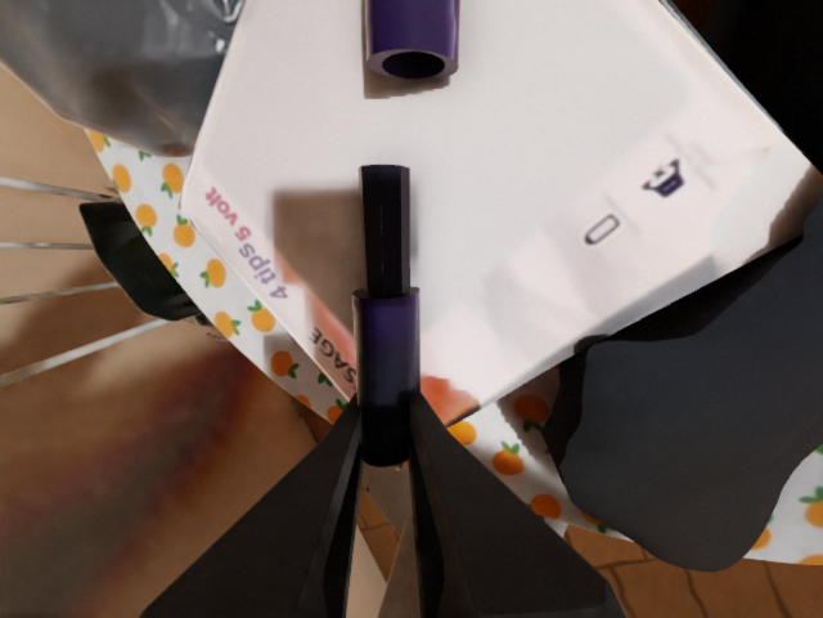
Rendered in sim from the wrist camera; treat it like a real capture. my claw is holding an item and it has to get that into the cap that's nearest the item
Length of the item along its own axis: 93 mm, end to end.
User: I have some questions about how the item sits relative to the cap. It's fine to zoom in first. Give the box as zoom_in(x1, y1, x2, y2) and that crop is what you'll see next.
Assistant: zoom_in(170, 0, 590, 420)
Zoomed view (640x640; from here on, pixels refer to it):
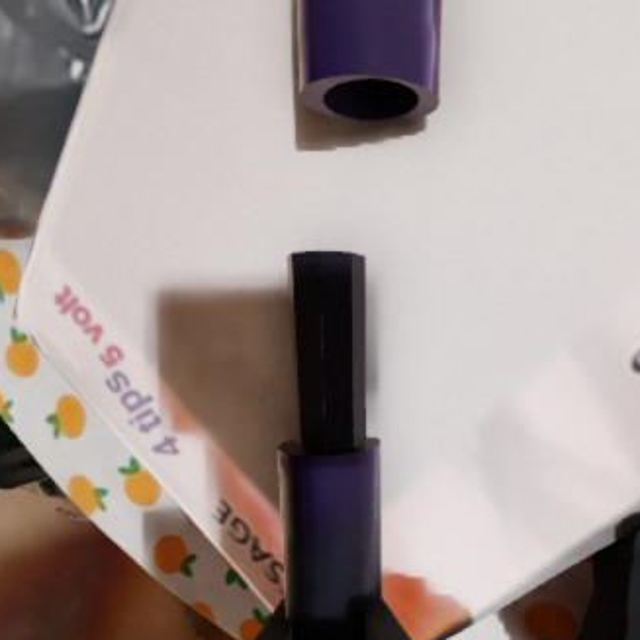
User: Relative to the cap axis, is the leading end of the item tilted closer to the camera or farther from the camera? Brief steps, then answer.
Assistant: If it were straight, the item would be seen about 84° from end-on
It's seen about 83° from end-on
Its tail end leans 84 - 83 = 1° closer to the camera, so its leading end points farther from the camera
Answer: farther
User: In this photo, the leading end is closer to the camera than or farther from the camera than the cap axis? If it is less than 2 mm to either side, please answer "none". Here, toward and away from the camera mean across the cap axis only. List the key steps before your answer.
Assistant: Leading end at (325, 256), cap at (370, 100)
Gap along the axis ≈ 20.9 mm
Pushed straight in, it lands at (321, 110)
Its miss has a component of 10.8 px farther from the camera
Scale that way ≈ 2.76 px/mm
Offset = 10.8 / 2.76 = 3.9 mm
Answer: farther
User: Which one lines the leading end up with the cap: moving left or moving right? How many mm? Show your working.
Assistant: Leading end at (325, 256), cap at (370, 100)
Gap along the axis ≈ 20.9 mm
Pushed straight in, it lands at (321, 110)
Its miss has a component of 49.5 px left
Scale that way ≈ 6.47 px/mm
Offset = 49.5 / 6.47 = 7.7 mm
Answer: right, 7.7 mm
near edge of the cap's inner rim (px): (373, 77)
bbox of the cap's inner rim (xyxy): [323, 77, 418, 119]
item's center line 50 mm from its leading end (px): (332, 519)
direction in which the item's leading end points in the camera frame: [0.00, -0.95, -0.31]
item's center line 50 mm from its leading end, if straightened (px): (333, 516)
